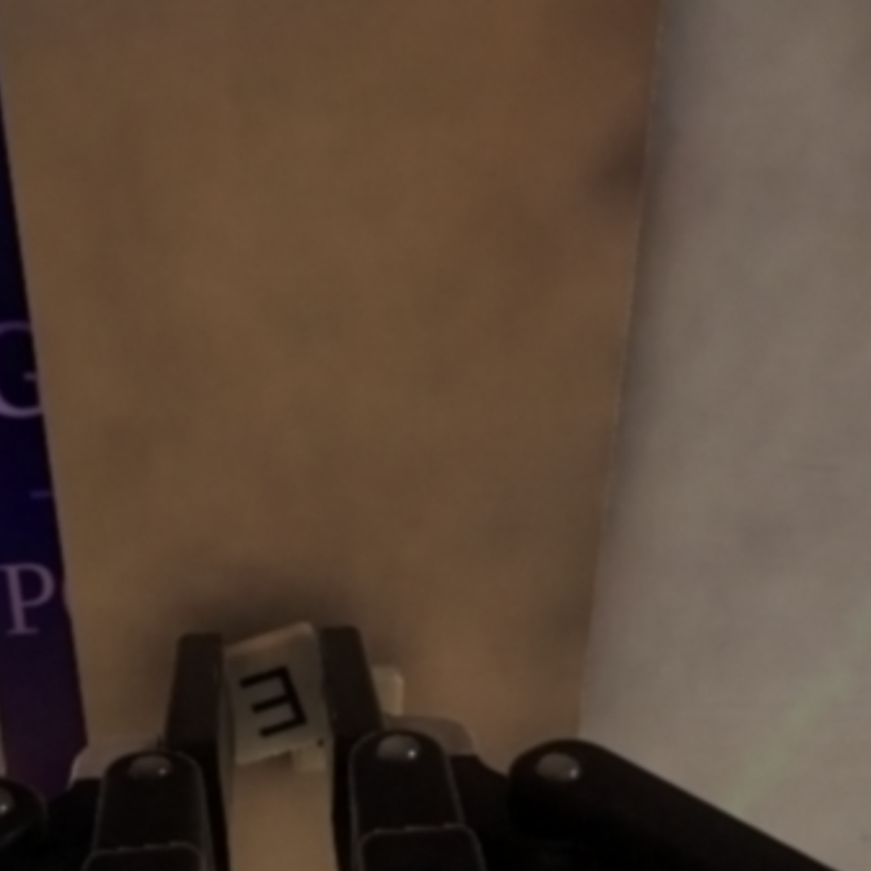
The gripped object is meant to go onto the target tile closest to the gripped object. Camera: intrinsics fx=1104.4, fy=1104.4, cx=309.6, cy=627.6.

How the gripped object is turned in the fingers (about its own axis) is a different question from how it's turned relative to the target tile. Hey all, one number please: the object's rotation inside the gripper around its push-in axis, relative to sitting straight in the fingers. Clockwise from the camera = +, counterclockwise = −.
-15.7°
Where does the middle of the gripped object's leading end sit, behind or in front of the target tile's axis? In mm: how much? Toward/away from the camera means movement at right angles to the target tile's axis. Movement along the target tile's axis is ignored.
13.5 mm in front
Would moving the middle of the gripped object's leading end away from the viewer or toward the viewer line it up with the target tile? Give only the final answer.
away
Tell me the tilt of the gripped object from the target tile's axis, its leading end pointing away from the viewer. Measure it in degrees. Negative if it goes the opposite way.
5.6
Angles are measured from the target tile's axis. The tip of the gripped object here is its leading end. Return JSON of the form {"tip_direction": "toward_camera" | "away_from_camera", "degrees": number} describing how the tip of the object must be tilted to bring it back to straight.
{"tip_direction": "toward_camera", "degrees": 5.6}
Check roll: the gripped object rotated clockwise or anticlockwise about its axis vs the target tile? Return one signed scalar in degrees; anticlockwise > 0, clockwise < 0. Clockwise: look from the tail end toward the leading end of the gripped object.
16.6
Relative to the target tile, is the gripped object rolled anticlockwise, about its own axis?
yes
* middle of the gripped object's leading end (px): (272, 687)
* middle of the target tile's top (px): (348, 725)
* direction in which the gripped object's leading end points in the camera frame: [-0.06, -0.38, 0.92]
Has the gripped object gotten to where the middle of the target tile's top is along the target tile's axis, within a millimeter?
no
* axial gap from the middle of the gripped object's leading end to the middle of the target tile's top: 5.0 mm
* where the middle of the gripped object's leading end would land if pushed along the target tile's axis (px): (270, 672)
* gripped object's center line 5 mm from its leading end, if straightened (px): (274, 703)
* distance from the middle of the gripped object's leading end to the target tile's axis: 17.6 mm
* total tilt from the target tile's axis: 5.7 degrees
